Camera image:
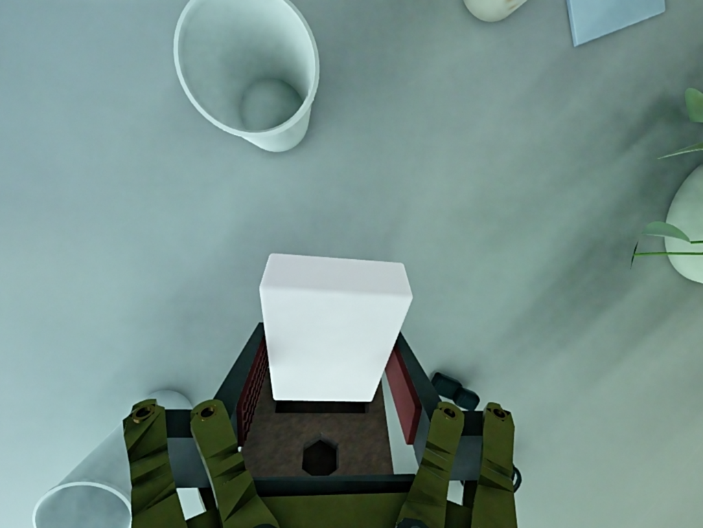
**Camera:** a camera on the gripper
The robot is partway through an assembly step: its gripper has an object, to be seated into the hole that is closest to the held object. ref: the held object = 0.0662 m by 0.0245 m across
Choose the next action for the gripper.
It's lined up and straight, so slide it straight in.

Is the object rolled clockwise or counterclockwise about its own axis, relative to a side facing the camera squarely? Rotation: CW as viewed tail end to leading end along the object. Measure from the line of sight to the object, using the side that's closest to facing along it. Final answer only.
counterclockwise

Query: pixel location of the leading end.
(324, 383)

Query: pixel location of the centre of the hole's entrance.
(322, 394)

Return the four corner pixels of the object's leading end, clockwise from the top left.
(279, 366), (368, 368), (372, 402), (273, 400)

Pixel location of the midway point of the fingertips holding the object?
(329, 337)

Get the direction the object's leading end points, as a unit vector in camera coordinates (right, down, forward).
[-0.13, 0.76, 0.64]

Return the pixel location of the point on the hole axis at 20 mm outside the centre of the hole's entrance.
(324, 381)

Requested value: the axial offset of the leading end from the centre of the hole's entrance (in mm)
15.6 mm

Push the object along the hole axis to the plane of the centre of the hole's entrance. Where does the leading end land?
(322, 393)
